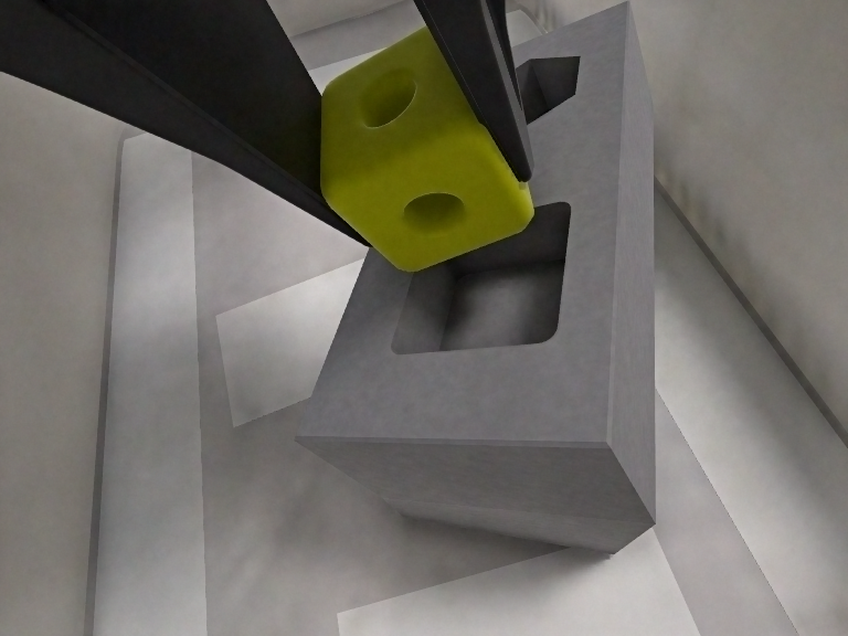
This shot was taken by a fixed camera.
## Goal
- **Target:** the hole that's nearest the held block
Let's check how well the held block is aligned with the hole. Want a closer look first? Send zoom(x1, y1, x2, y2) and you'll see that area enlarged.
zoom(180, 0, 670, 490)
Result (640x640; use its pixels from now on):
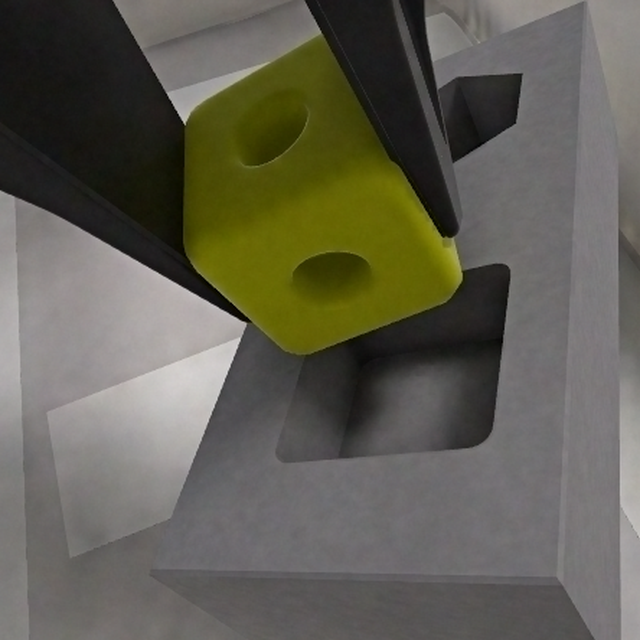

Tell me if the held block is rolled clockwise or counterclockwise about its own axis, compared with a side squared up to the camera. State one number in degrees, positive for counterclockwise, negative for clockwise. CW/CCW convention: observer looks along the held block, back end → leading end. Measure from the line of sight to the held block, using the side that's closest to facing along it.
-21

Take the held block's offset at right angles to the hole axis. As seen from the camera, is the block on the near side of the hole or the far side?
far

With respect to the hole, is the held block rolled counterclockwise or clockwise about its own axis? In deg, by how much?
counterclockwise, 14°

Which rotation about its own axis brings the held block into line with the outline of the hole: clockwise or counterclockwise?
clockwise

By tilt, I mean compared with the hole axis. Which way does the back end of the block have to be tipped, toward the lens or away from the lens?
Away from the lens

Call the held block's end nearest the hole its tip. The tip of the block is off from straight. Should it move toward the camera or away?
toward

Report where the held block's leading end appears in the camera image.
[365, 261]

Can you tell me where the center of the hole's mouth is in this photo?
[391, 361]

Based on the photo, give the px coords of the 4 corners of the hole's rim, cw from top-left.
[322, 302], [512, 259], [490, 446], [270, 464]

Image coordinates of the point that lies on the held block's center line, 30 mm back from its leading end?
[279, 143]

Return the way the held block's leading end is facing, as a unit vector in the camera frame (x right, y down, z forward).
[0.47, 0.39, 0.79]

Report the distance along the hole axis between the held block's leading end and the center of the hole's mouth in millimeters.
5.2 mm

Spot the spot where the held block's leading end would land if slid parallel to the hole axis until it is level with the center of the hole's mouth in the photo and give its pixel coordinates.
[378, 281]

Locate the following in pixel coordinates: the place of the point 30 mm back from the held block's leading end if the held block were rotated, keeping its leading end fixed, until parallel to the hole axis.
[279, 116]
